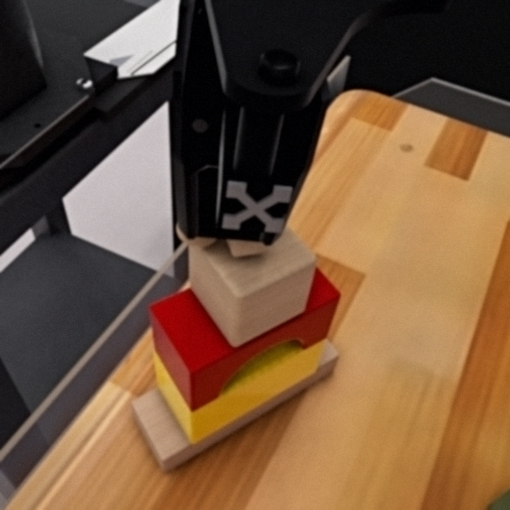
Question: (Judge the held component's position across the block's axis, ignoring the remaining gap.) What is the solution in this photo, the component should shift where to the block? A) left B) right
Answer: B

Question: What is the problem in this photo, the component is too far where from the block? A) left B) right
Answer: A

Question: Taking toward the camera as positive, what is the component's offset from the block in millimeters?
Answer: -5 mm

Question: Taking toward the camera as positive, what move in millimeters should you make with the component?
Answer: 5 mm

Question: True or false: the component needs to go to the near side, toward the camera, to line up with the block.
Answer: True

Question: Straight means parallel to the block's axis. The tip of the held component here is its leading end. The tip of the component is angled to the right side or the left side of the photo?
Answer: It is angled to the left side.

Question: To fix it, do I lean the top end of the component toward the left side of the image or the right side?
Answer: Left side

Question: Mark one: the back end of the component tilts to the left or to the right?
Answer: right
